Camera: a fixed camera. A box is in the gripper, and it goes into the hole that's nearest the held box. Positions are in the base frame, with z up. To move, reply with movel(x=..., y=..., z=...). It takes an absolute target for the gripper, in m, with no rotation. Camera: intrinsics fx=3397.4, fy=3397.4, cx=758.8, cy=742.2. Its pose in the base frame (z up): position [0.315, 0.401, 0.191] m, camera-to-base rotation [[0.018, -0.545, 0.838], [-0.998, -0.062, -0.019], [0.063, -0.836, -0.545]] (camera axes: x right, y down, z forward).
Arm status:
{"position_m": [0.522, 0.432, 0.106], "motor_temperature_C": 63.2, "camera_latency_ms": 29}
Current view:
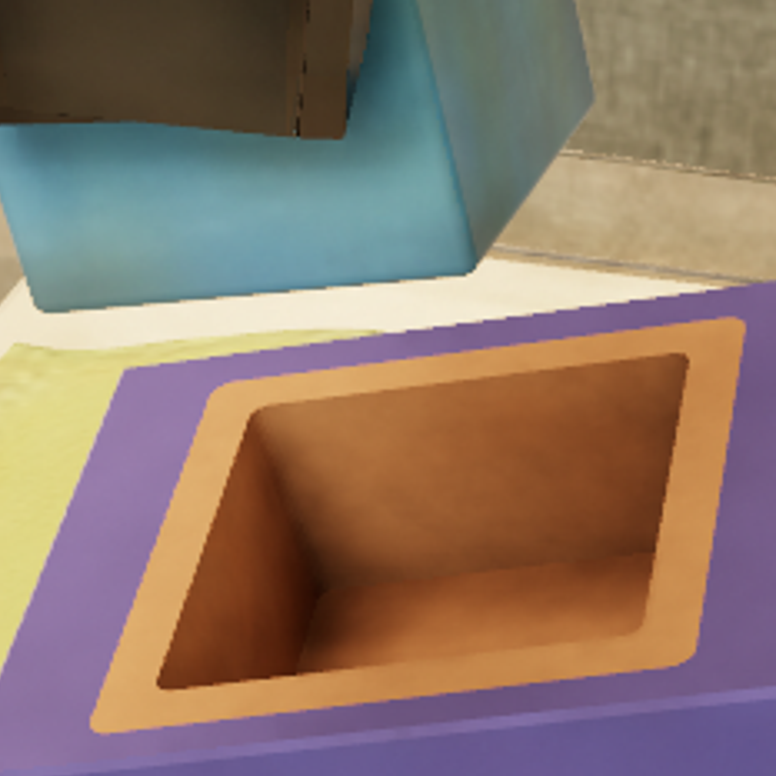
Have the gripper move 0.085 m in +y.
movel(x=0.522, y=0.517, z=0.106)
